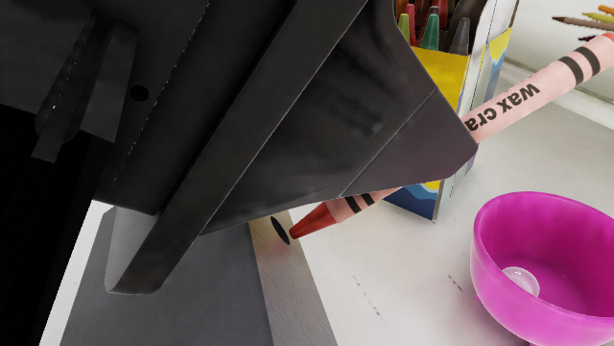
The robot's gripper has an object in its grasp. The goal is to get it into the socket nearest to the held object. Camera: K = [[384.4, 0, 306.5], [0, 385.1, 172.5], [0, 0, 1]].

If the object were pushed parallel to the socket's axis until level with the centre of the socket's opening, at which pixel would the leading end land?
(287, 237)
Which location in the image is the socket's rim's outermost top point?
(271, 216)
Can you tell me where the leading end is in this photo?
(291, 234)
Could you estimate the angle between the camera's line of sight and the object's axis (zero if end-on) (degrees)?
74 degrees
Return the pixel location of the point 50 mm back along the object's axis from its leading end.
(454, 139)
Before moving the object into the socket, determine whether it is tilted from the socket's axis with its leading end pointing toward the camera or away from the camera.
away
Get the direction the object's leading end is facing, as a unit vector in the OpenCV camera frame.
[-0.84, 0.52, 0.16]
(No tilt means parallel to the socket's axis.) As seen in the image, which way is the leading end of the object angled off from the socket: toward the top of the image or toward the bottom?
top
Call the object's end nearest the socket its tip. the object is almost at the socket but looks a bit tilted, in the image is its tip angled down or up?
its tip is angled up.
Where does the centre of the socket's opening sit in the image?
(280, 230)
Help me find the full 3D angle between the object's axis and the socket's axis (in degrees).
5 degrees
